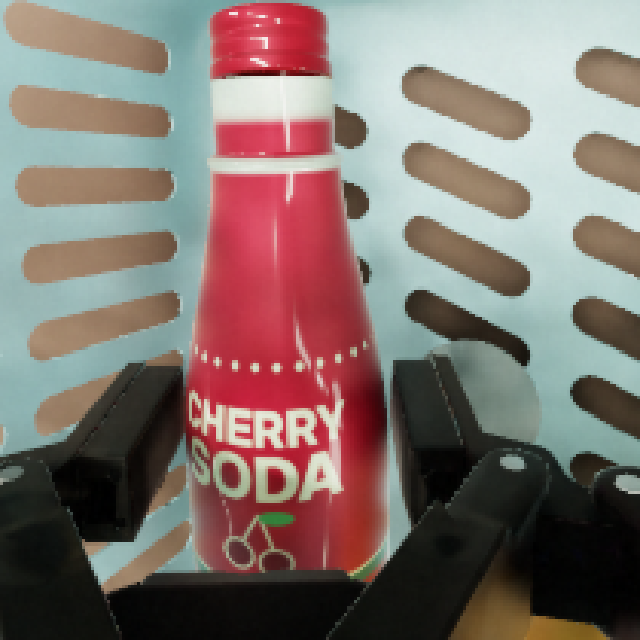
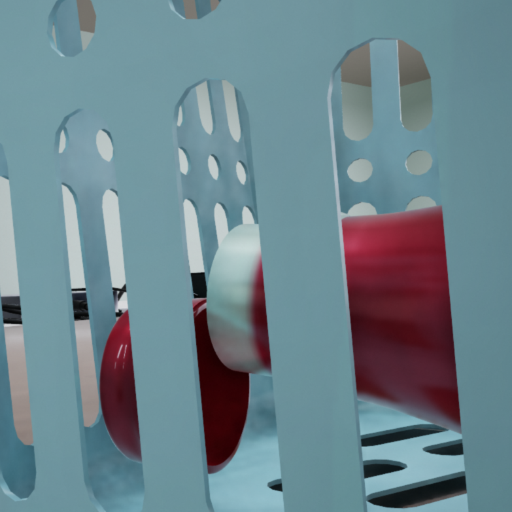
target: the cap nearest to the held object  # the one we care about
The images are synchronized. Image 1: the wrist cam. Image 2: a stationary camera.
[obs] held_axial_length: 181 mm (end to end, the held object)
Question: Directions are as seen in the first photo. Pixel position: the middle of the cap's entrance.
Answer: (272,81)

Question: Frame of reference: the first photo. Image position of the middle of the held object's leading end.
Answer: (272,81)

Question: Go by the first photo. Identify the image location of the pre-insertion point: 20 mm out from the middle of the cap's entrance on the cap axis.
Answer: (276,157)

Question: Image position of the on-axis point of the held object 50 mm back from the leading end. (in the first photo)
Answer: (281,284)

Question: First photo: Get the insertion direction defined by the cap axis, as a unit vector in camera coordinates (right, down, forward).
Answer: [-0.05, -1.00, -0.09]

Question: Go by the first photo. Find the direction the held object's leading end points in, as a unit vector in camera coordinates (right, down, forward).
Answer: [-0.02, -0.98, -0.20]

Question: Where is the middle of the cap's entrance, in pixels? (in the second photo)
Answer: (215,384)

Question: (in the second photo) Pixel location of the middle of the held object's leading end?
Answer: (244,297)

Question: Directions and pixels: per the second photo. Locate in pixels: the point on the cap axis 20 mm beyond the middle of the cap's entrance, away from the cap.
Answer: (321,389)

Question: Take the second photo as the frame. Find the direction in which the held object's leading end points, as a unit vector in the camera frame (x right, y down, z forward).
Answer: [-0.76, -0.03, 0.65]

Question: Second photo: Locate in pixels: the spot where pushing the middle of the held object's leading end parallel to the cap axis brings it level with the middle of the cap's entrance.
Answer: (230,297)

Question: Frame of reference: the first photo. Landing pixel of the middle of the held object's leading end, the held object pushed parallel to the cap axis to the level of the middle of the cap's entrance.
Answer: (272,67)

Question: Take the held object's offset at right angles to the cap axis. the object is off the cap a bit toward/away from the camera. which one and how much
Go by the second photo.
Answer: away, 7 mm

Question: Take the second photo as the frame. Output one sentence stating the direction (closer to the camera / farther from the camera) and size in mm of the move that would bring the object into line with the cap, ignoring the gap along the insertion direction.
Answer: Move it 7 mm closer to the camera.

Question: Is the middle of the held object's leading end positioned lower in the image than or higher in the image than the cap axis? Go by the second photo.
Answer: Higher

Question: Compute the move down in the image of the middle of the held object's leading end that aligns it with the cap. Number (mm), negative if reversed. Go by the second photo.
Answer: +17

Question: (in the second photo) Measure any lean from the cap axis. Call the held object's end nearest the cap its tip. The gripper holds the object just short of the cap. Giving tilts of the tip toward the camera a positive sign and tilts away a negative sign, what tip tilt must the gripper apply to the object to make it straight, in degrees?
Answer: +3°

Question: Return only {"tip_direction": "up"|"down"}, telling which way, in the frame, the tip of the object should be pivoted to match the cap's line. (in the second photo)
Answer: {"tip_direction": "down"}

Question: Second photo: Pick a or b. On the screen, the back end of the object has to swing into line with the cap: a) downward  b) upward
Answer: b

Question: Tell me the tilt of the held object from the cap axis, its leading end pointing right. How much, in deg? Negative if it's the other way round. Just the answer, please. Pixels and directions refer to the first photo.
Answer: +1
